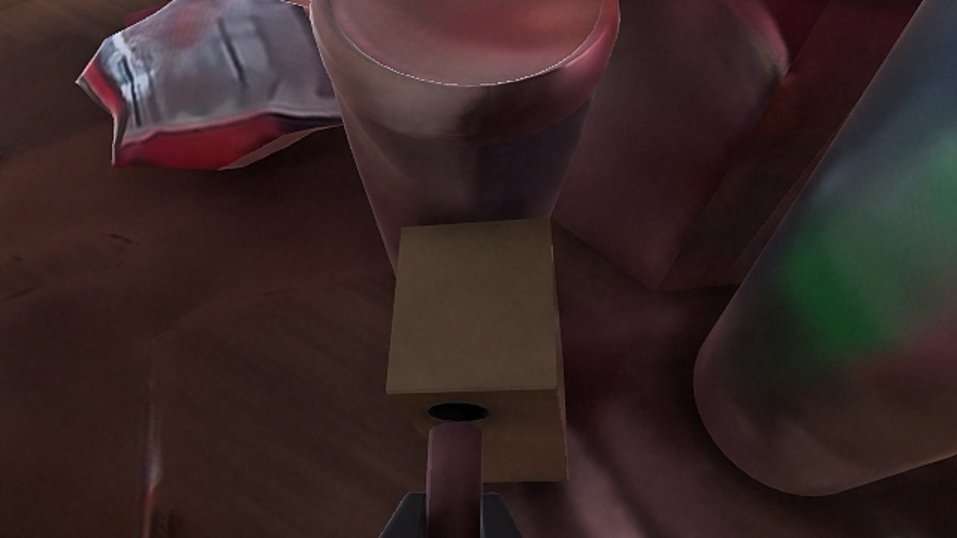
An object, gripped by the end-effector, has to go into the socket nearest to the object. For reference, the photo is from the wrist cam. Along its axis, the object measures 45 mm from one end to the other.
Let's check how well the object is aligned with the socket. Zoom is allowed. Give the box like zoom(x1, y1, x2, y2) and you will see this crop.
zoom(360, 328, 570, 538)
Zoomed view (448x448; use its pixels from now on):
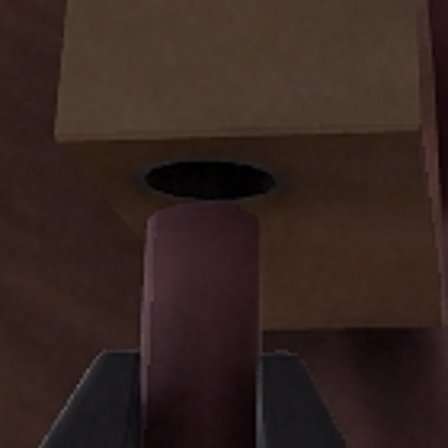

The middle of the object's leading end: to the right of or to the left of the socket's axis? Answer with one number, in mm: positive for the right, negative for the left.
0

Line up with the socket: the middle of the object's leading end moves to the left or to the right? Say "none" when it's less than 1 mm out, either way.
none

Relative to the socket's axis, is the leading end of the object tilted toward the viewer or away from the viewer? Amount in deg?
Away, 6°

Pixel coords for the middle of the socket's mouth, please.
(210, 181)

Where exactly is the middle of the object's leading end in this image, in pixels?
(204, 223)

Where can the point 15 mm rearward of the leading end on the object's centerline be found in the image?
(199, 401)

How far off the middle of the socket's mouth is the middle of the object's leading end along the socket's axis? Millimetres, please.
3 mm

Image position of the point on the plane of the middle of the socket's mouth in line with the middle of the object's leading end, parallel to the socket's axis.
(205, 186)

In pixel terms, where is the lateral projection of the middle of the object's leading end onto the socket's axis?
(208, 219)
